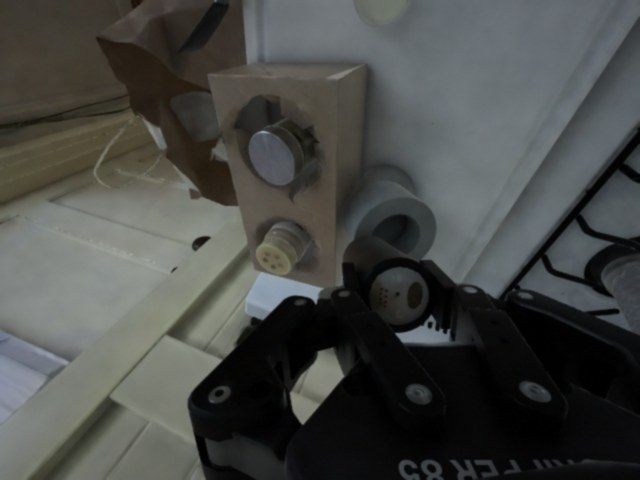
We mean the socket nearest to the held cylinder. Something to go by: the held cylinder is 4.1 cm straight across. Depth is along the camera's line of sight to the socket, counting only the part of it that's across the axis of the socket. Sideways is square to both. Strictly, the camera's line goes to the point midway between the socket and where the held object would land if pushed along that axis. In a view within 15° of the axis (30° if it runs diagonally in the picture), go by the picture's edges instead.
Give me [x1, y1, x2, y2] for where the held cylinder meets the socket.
[270, 190, 560, 480]
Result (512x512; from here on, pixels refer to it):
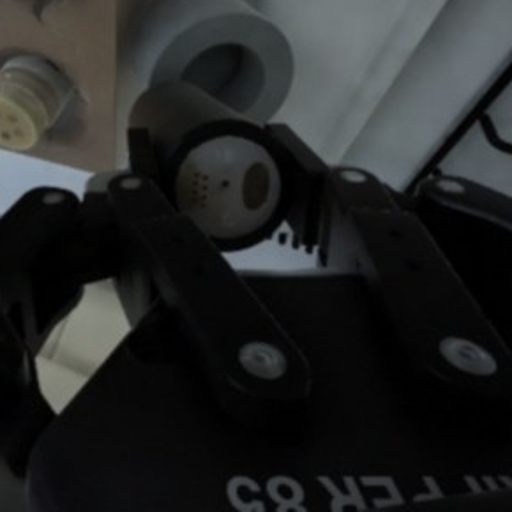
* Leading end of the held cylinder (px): (172, 124)
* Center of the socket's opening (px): (221, 84)
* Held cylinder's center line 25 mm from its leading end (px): (182, 136)
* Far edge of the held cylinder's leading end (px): (197, 160)
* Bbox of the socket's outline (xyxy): [178, 42, 264, 122]
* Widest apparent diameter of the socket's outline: 91 px
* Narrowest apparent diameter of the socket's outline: 74 px
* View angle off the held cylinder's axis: 14°
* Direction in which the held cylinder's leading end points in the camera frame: [0.02, -0.12, 0.99]
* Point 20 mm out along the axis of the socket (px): (237, 104)
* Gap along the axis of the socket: 13 mm
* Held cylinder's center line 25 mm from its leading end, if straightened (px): (188, 156)
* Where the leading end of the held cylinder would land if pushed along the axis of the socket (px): (165, 111)
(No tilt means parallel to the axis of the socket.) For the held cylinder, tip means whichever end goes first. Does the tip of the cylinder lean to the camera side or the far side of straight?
It leans to the far side, by 21°.
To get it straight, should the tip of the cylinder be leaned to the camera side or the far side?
Lean it 21° to the camera side.
